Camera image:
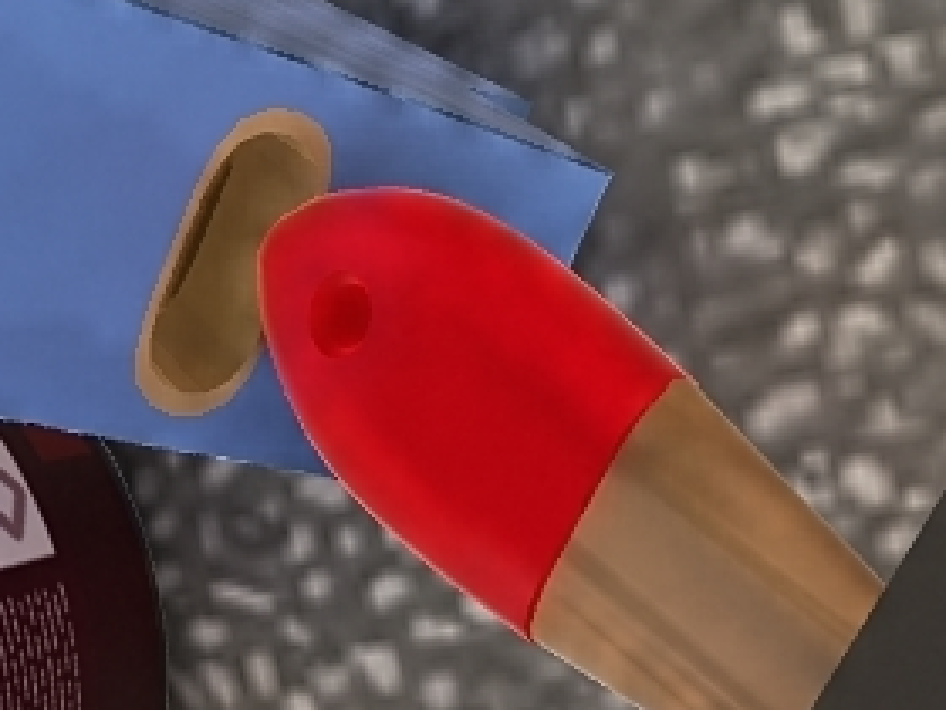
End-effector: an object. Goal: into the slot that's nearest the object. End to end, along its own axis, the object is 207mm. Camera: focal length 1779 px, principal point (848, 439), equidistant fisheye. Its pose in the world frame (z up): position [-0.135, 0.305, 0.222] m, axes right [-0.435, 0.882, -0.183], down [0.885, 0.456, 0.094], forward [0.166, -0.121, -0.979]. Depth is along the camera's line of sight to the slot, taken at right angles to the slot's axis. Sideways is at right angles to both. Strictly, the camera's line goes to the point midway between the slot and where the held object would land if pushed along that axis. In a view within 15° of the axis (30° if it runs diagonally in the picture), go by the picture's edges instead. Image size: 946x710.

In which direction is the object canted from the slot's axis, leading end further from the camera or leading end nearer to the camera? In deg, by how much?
Nearer, 12°

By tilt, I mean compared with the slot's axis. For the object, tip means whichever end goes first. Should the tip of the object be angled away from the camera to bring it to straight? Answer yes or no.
yes

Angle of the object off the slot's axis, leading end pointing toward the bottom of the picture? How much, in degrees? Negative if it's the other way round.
-1

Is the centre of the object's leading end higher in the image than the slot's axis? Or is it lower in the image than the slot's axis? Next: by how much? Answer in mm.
Higher, 5.2 mm

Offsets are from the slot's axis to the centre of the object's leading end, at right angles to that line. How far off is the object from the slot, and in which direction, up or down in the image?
5.2 mm up

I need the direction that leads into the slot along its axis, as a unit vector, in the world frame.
[0.00, -0.86, -0.50]

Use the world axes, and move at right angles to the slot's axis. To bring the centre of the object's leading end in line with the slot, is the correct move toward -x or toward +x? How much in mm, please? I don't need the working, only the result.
+x, 4.2 mm

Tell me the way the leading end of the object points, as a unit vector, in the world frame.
[-0.09, -0.94, -0.33]
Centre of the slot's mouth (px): (232, 265)
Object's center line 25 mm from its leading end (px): (439, 370)
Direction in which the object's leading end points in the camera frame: [-0.73, -0.54, 0.42]

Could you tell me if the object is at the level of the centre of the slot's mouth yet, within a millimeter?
Yes
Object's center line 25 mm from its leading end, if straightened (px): (410, 341)
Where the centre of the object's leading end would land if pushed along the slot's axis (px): (279, 233)
